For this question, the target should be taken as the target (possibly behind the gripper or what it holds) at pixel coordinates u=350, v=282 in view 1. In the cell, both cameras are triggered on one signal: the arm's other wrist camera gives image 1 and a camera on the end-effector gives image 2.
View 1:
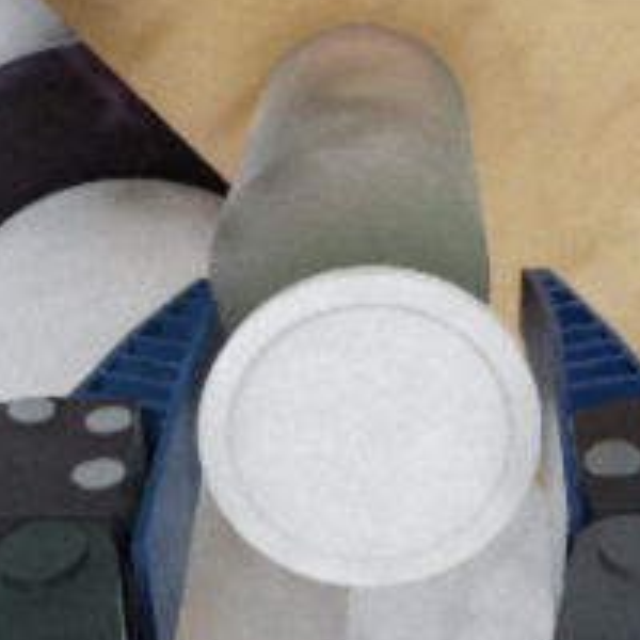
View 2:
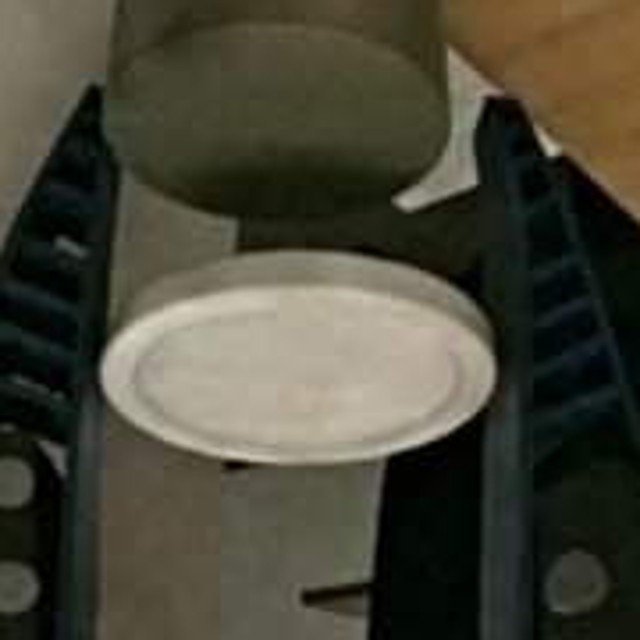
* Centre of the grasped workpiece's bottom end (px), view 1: (372, 422)
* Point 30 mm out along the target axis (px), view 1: (343, 385)
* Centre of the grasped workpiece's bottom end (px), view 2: (298, 350)
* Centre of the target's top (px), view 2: (276, 137)
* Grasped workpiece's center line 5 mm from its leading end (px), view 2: (298, 391)
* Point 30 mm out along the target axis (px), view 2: (271, 393)
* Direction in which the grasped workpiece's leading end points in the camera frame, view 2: [-0.03, -0.83, 0.56]
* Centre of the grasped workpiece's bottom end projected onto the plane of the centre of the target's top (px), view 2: (299, 186)
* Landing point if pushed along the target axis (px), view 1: (373, 349)
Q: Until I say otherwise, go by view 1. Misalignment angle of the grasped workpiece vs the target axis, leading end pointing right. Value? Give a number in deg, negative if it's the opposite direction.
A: 0.7
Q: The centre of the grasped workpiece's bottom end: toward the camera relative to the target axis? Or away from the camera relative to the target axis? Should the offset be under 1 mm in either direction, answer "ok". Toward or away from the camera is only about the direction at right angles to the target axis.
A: Away
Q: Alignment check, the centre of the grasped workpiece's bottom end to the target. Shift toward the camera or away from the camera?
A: Toward
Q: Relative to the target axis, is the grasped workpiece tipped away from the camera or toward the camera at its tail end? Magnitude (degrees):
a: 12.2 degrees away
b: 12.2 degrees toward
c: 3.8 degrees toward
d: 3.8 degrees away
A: c
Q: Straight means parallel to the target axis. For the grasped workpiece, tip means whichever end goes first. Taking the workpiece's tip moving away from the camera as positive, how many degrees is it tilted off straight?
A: 3.8°
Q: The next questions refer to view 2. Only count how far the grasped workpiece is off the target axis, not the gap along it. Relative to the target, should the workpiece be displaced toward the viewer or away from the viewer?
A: Toward the viewer
